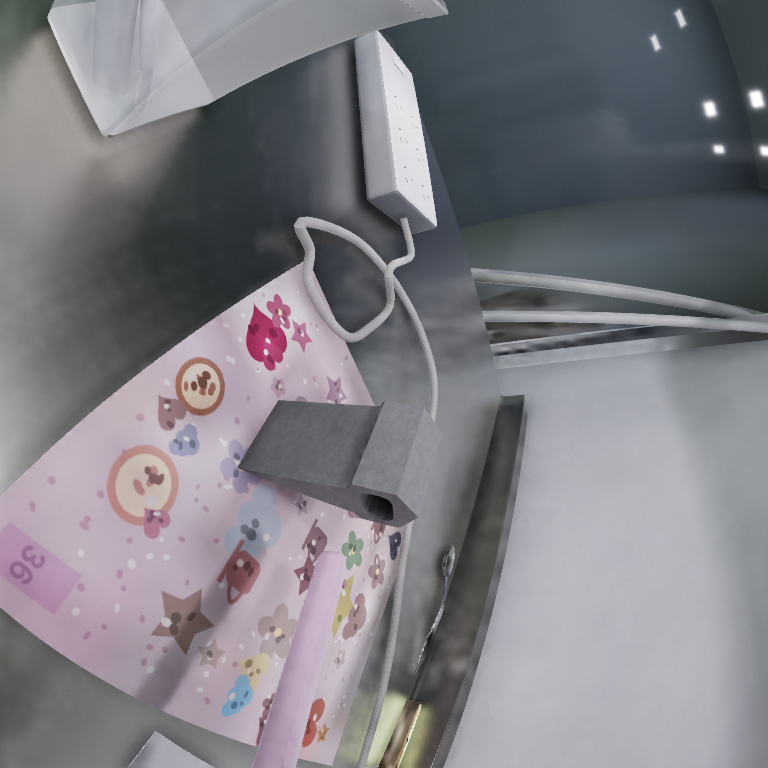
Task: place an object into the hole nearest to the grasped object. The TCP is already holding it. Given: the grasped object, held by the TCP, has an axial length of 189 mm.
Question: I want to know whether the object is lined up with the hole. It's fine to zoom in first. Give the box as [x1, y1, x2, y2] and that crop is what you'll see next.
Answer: [190, 390, 500, 700]
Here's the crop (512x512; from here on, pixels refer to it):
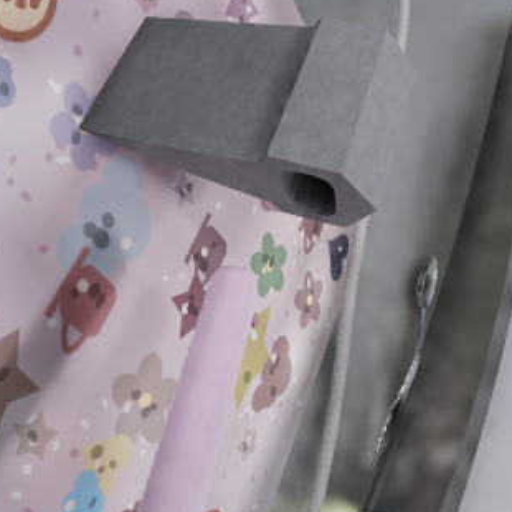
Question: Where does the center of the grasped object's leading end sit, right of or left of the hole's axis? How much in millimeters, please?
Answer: left, 7.4 mm
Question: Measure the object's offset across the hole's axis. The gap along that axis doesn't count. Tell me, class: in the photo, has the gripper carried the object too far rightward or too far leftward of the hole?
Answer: It has carried it too far leftward.
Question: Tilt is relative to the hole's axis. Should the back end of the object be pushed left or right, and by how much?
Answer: Left, 4°
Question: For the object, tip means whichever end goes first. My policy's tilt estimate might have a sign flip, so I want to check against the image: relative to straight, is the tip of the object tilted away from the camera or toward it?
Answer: The tip is tilted away from the camera.
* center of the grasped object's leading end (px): (237, 282)
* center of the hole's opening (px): (308, 194)
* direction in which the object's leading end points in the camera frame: [0.14, -0.46, 0.88]
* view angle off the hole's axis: 66°
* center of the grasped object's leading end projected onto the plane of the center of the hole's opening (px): (275, 183)
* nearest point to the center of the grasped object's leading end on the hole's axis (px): (272, 294)
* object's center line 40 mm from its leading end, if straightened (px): (163, 466)
